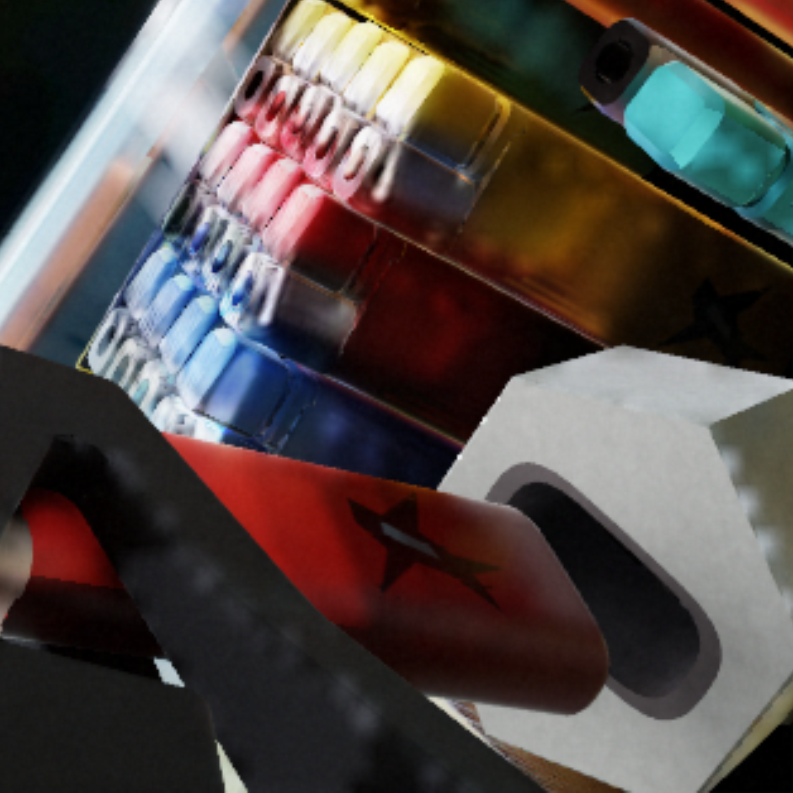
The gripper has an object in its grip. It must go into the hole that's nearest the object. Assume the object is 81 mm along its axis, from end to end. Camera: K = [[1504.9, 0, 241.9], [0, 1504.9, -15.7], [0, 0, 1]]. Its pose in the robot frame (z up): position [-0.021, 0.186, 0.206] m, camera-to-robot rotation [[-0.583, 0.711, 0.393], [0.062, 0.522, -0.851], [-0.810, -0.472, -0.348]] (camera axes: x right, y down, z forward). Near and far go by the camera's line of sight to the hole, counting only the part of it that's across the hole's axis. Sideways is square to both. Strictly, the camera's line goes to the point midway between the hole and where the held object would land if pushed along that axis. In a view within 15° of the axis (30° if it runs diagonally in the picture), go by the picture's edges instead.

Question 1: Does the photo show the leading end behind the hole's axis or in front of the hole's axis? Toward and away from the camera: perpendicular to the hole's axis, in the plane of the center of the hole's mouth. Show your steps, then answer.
Leading end at x=549, y=608, hole at x=592, y=586
Gap along the axis ≈ 15.3 mm
Pushed straight in, it lands at x=611, y=573
Its miss has a component of 23.0 px toward the viewer
Scale that way ≈ 7.66 px/mm
Offset = 23.0 / 7.66 = 3.0 mm
So: in front

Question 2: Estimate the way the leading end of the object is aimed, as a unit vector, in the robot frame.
[-0.09, -0.16, -0.98]

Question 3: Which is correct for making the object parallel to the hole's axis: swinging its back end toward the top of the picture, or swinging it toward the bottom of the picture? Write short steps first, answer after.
Leading end at x=549, y=608
50 mm back along its center line: x=136, y=533
If it were straight, that would be at x=263, y=771
The difference has a component of 278.1 px toward the top of the picture
At about 12.56 px/mm, that's 278.1 / 12.56 = 22.1 mm
Its back end leans asin(22.1 / 50) = 26° that way, so its leading end points toward the bottom of the picture
So: down

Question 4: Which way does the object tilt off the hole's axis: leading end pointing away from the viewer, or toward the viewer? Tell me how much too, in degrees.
10° toward

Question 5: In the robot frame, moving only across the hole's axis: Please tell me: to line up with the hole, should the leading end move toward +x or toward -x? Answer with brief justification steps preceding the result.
Move toward the bottom of the picture ≈ 0.2 mm, along [0.13, 0.80, -0.59]
Move away from the viewer ≈ 3.0 mm, along [0.99, -0.11, 0.08]
x: 0.2 × 0.13 + 3.0 × 0.99 = 3.0 mm
So: +x

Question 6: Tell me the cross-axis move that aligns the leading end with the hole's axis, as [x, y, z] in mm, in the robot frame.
[3.0, -0.2, 0.1]

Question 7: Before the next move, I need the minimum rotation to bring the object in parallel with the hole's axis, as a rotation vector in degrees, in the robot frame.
[-27, -4, 3]

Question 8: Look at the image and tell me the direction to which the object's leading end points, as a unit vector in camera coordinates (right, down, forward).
[0.84, 0.32, 0.44]
